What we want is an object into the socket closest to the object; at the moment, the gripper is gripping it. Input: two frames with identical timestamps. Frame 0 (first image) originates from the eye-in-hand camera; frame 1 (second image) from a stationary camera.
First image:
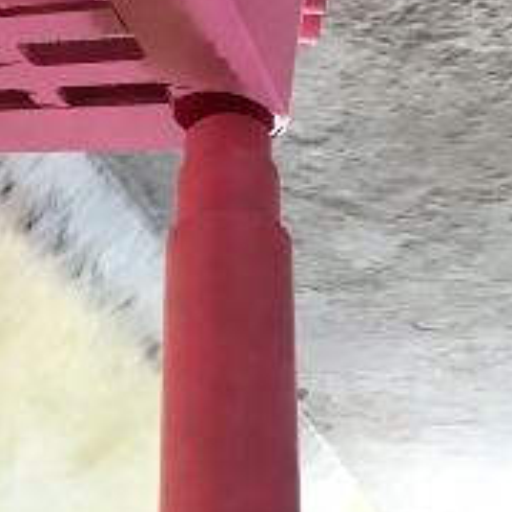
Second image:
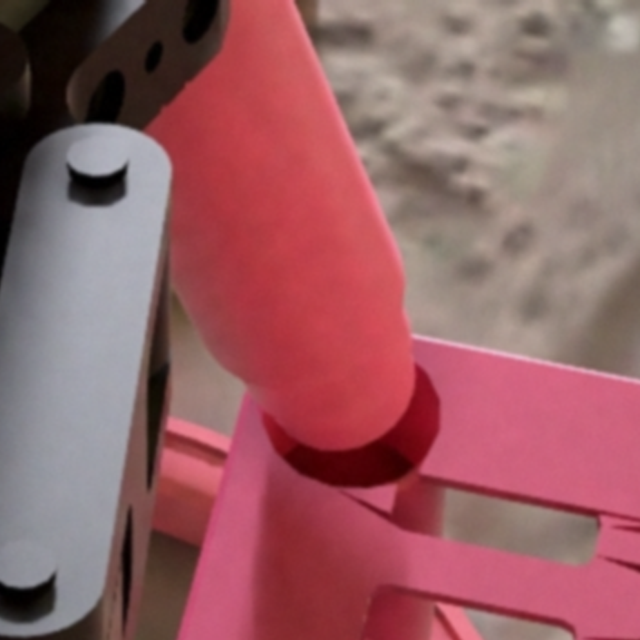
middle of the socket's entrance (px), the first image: [223, 117]
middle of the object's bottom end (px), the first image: [228, 144]
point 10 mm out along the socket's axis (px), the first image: [216, 163]
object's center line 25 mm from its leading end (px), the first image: [228, 249]
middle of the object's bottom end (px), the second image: [341, 381]
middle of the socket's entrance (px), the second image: [351, 413]
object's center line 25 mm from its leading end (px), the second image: [297, 290]
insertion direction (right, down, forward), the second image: [-0.04, 0.51, 0.86]
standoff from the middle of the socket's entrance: 5.5 mm
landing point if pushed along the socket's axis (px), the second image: [339, 406]
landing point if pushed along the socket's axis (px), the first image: [231, 118]
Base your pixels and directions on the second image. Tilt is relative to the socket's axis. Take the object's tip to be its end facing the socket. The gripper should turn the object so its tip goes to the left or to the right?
So the tip goes to the left.
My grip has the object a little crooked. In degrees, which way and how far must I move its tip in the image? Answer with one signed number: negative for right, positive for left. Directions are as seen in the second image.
13°
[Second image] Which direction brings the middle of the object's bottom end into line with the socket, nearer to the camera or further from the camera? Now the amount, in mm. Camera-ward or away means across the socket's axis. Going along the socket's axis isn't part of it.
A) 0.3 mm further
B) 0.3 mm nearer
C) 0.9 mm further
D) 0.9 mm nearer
D
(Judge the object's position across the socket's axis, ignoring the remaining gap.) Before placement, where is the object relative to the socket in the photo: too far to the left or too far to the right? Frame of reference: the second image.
It's too far to the left.
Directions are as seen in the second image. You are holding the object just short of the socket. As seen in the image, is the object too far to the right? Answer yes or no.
No
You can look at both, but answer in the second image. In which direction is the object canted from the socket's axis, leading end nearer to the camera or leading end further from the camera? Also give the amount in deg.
9° further
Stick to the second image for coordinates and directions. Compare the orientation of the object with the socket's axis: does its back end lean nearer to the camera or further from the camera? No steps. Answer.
nearer
